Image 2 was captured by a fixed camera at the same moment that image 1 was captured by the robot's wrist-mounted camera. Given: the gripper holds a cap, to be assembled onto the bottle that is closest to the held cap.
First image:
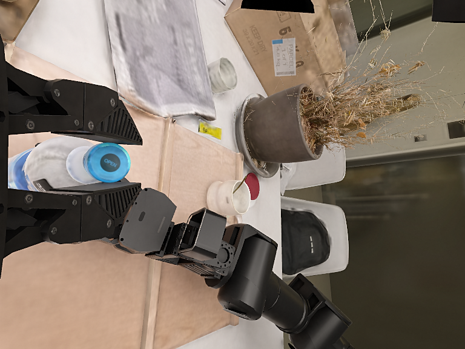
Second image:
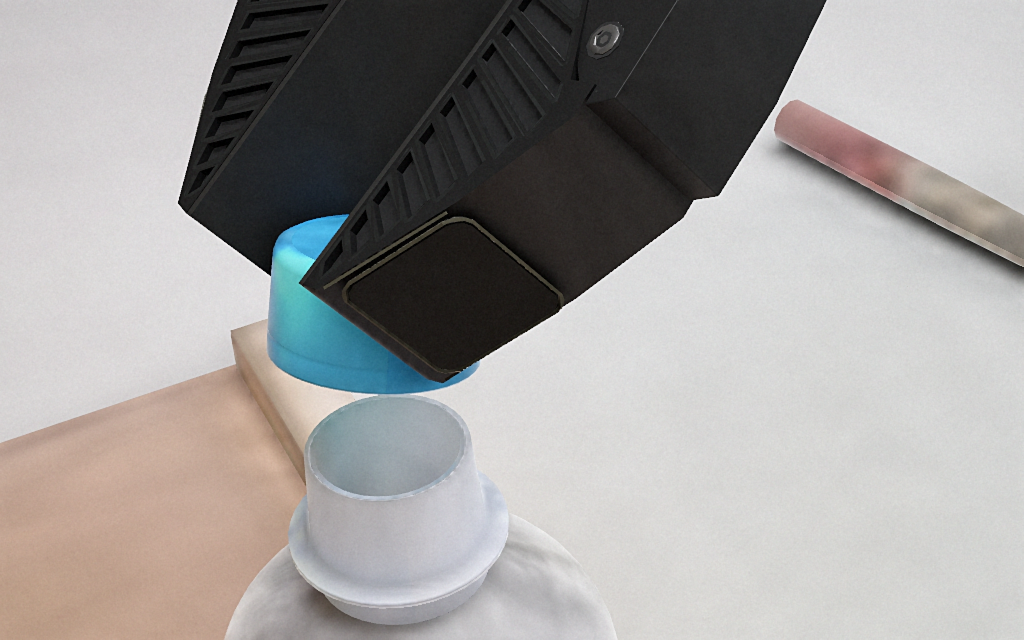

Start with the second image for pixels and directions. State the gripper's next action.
Tilt the cap's back end 10.6 deg left and 17.1 deg towards the camera, pivoting on its leading end. Shift the cap 1.9 mm towards the camera. Then push it straight on.
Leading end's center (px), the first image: [105, 162]
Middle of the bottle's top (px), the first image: [96, 162]
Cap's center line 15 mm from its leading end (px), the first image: [109, 162]
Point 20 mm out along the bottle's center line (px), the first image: [109, 159]
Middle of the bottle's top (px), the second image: [387, 447]
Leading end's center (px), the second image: [373, 355]
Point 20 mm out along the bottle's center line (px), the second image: [372, 341]
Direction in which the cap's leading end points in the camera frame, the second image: [-0.07, 0.94, 0.34]
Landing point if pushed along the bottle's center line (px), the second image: [385, 439]
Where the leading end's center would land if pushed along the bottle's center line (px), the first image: [95, 164]
